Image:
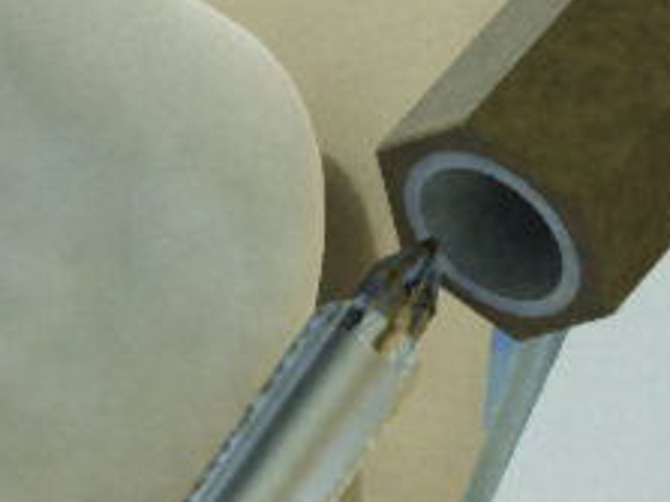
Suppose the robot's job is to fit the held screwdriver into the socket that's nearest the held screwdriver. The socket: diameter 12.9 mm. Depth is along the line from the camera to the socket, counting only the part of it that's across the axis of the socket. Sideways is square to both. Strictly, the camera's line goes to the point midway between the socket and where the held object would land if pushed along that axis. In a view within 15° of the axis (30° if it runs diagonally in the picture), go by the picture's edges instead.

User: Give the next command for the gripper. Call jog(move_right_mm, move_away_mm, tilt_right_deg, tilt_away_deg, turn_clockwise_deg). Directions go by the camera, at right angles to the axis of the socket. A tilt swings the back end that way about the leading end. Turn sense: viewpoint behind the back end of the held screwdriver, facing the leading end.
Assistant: jog(2.7, 2.5, -6, 0, 0)
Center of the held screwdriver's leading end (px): (436, 242)
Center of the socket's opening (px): (491, 234)
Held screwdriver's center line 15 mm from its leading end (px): (343, 379)
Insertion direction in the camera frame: [0.55, -0.63, 0.55]
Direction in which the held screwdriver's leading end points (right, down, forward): [0.47, -0.69, 0.55]
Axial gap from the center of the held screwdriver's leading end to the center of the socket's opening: 5.6 mm
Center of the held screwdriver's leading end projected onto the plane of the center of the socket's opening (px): (477, 196)
